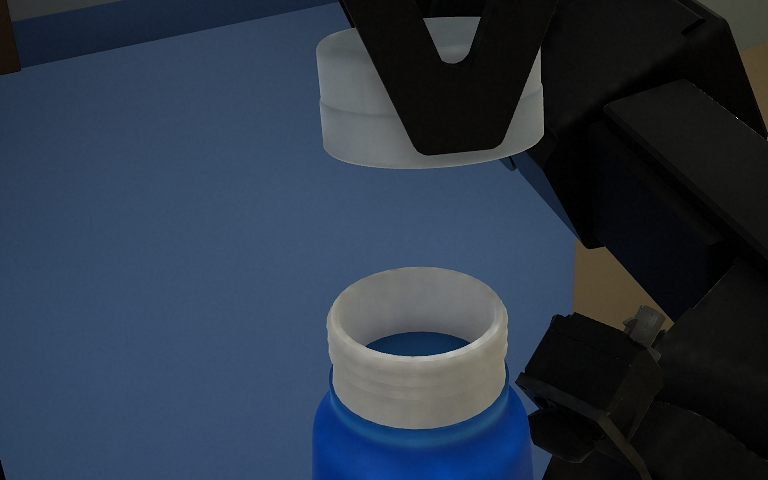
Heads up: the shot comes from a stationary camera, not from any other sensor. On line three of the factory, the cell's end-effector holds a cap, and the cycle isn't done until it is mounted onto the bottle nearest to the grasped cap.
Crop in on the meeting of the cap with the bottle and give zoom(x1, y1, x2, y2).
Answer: zoom(240, 40, 660, 460)
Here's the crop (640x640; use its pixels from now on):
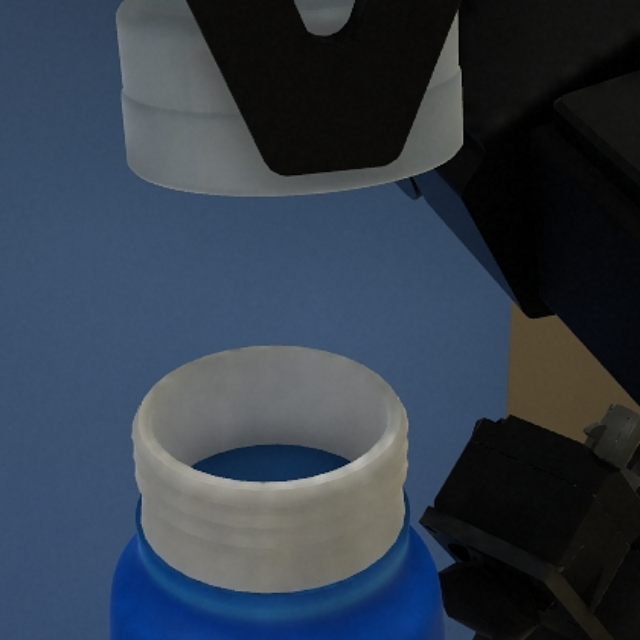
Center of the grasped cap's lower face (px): (294, 152)
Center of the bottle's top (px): (269, 412)
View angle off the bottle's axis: 57°
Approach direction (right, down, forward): [0.04, 0.87, 0.49]
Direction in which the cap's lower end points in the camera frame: [0.07, 0.94, 0.32]
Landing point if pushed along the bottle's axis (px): (299, 374)
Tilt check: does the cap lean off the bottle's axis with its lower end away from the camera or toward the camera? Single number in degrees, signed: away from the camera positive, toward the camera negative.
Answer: -10
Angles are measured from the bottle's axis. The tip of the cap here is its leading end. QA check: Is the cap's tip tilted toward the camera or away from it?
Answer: The tip is tilted 10° toward the camera.
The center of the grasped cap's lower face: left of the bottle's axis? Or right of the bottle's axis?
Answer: Right
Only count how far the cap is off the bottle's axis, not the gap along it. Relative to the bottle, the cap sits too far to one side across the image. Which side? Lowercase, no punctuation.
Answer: right
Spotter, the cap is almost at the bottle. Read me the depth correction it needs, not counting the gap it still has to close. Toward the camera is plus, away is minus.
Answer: +9 mm
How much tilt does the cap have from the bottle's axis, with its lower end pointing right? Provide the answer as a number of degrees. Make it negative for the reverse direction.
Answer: 2
